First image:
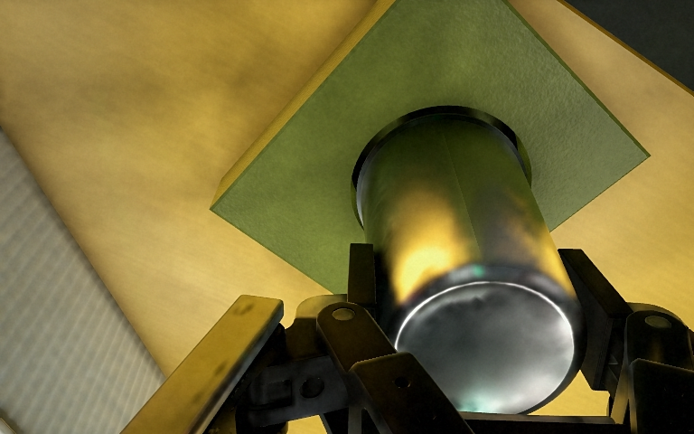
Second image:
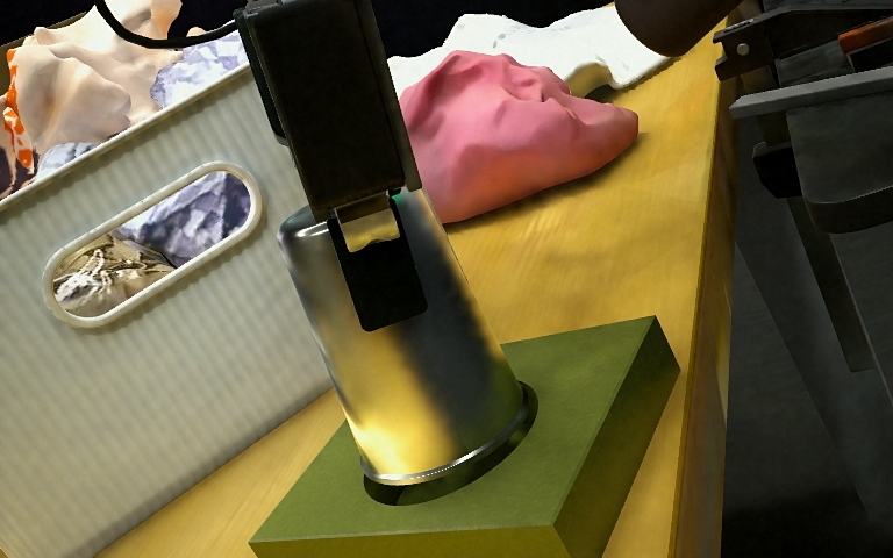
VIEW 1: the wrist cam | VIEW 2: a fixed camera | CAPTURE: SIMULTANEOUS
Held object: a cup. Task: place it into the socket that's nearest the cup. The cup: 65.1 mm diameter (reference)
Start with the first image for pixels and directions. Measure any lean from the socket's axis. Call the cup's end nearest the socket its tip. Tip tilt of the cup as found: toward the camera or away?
As found, the tip is tilted 5° away from the camera.

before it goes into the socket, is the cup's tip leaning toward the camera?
no
